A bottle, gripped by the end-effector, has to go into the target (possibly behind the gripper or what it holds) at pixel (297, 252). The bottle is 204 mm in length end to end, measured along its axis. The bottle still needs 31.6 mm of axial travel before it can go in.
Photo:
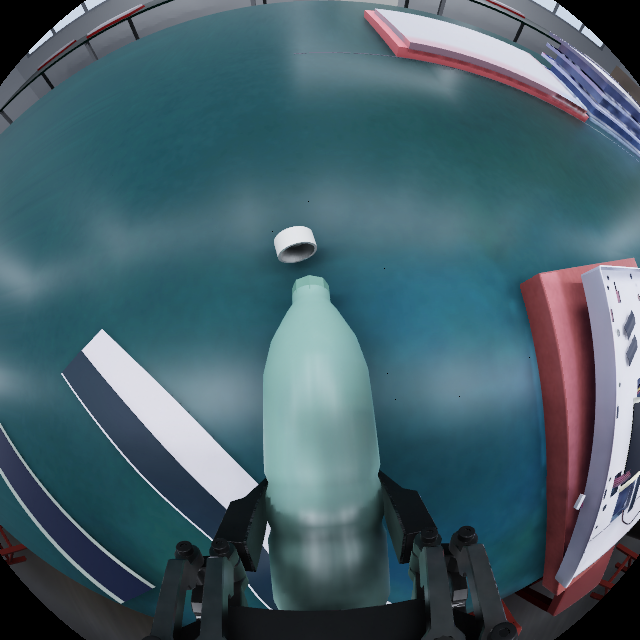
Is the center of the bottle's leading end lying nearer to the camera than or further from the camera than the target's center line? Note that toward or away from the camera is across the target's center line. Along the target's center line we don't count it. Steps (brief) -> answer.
Leading end at [310, 286], target at [297, 252]
Gap along the axis ≈ 31.6 mm
Pushed straight in, it lands at [298, 248]
Its miss has a component of 4.4 px nearer to the camera
Scale that way ≈ 0.63 px/mm
Offset = 4.4 / 0.63 = 7.0 mm
Answer: Nearer
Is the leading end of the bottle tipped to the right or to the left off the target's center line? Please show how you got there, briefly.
Leading end at [310, 286]
50 mm back along its center line: [314, 354]
If it were straight, that would be at [331, 357]
The difference has a component of 15.0 px to the left
At about 1.61 px/mm, that's 15.0 / 1.61 = 9.3 mm
Its tail end leans asin(9.3 / 50) = 11° that way, so its leading end points to the right
Answer: Right
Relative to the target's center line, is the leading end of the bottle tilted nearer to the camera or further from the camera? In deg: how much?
18° further
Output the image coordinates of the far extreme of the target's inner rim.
[299, 260]
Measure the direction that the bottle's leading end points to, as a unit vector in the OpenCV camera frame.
[-0.07, -0.86, 0.51]
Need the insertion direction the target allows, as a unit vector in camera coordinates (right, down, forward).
[-0.28, -0.93, 0.22]
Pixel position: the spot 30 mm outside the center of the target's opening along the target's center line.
[308, 288]
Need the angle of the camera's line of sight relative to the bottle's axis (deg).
53
